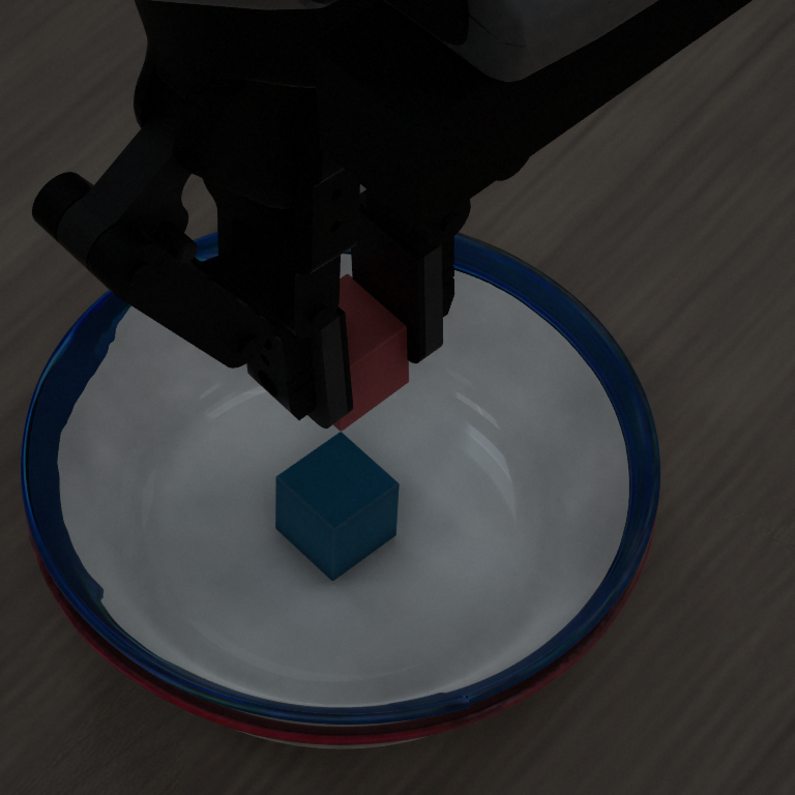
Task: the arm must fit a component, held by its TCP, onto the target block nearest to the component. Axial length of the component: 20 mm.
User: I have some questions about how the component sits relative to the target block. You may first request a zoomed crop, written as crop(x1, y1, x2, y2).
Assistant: crop(150, 290, 450, 590)
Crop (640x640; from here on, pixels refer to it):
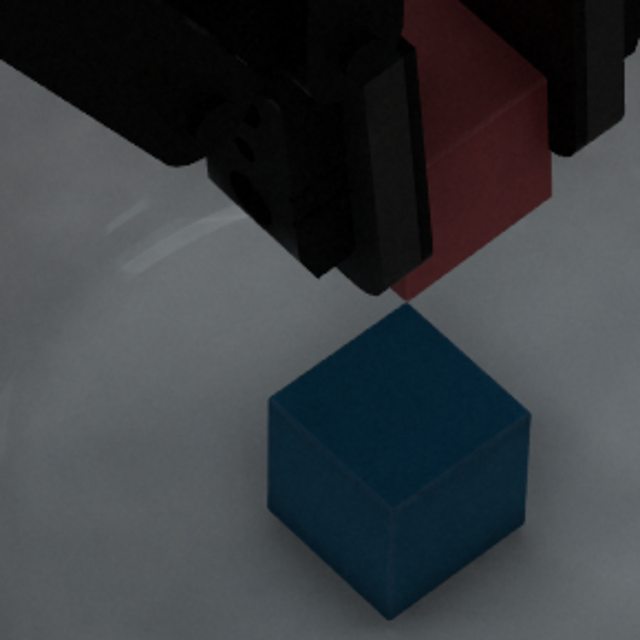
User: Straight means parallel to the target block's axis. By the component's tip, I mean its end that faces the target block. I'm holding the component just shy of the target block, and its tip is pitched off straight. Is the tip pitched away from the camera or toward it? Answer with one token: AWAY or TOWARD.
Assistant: AWAY
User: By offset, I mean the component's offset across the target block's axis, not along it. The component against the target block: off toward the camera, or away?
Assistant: away
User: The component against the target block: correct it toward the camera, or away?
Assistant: toward the camera
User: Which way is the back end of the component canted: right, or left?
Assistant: It's canted left.
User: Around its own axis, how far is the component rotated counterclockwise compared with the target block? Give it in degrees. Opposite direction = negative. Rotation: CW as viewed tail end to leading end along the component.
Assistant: 0
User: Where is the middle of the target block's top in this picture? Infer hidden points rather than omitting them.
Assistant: [399, 404]
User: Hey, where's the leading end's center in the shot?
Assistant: [416, 194]
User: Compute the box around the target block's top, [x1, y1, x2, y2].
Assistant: [264, 298, 534, 514]
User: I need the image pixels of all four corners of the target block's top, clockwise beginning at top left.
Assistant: [264, 397], [406, 298], [534, 412], [392, 514]
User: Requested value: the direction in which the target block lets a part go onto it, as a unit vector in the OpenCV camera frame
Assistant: [-0.03, 0.62, 0.78]
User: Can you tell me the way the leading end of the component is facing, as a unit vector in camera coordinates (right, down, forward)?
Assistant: [0.02, 0.60, 0.80]
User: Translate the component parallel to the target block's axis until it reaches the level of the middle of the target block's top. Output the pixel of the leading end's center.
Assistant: [411, 389]
